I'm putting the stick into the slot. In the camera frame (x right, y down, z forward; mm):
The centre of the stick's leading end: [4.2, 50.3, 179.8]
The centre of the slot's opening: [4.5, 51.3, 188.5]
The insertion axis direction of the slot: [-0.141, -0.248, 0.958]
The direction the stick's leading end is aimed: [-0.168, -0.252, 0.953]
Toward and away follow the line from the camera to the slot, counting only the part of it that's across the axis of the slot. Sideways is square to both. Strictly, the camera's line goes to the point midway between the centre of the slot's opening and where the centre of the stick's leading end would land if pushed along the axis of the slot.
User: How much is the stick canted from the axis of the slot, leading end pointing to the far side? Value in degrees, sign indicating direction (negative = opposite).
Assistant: -1
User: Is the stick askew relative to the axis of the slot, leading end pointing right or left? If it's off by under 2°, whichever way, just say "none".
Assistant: none
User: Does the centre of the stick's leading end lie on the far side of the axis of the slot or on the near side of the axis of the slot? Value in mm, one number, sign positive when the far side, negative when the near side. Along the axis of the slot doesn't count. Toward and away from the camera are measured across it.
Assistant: -3
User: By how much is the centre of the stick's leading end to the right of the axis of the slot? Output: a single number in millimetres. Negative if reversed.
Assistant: 0
